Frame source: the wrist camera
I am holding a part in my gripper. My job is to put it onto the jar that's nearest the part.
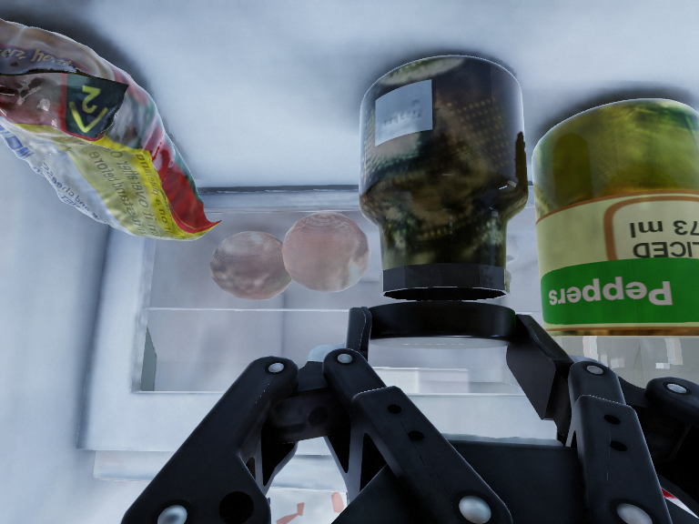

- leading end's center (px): (435, 313)
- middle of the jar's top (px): (442, 295)
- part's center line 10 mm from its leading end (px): (436, 338)
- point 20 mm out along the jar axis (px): (443, 344)
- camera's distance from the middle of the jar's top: 17.8 cm
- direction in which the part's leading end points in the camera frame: [0.03, -0.96, 0.27]
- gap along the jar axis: 8.0 mm
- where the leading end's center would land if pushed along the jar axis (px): (435, 293)
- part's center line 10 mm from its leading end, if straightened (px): (436, 339)
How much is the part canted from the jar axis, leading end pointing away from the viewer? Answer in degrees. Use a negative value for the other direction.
4
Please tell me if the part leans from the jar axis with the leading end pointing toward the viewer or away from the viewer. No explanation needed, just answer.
away
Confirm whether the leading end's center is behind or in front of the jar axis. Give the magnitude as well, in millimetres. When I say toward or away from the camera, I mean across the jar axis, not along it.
Hard to tell from this view: somewhere between 19.0 mm in front and 4.0 mm in front. A closer look or another angle would help.
